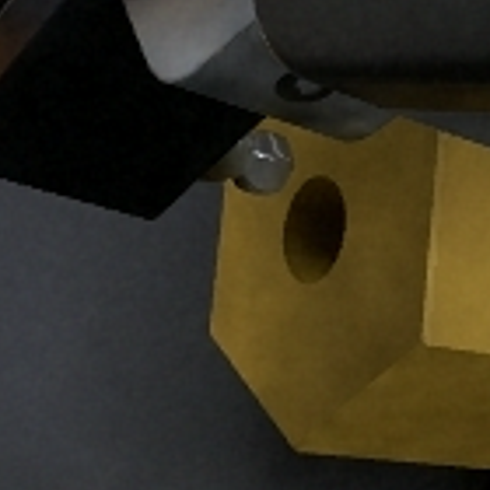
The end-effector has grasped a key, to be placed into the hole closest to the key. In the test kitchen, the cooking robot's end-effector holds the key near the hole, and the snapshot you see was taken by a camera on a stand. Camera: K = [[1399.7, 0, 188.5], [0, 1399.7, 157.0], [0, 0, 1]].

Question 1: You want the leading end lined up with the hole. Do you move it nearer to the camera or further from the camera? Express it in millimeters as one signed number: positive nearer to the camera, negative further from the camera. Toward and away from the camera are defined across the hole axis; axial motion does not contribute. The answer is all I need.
-3.5

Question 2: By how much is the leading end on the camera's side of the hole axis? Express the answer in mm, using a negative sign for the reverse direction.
3.5

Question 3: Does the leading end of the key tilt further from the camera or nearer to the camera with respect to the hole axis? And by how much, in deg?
Further, 4°

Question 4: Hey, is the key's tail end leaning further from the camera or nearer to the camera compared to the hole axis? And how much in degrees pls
Nearer, 4°

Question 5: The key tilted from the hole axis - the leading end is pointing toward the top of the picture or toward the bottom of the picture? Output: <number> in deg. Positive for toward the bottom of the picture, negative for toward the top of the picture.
4

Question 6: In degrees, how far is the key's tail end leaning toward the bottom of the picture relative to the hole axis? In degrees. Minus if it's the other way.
-4

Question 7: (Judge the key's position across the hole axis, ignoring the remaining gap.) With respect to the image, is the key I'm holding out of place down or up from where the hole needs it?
up

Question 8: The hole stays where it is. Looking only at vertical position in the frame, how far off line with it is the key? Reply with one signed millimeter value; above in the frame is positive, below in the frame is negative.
+5.3 mm
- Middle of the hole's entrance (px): (313, 229)
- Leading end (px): (279, 168)
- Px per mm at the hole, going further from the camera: 5.5

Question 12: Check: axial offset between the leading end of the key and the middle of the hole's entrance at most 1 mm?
No
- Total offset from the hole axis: 6.4 mm
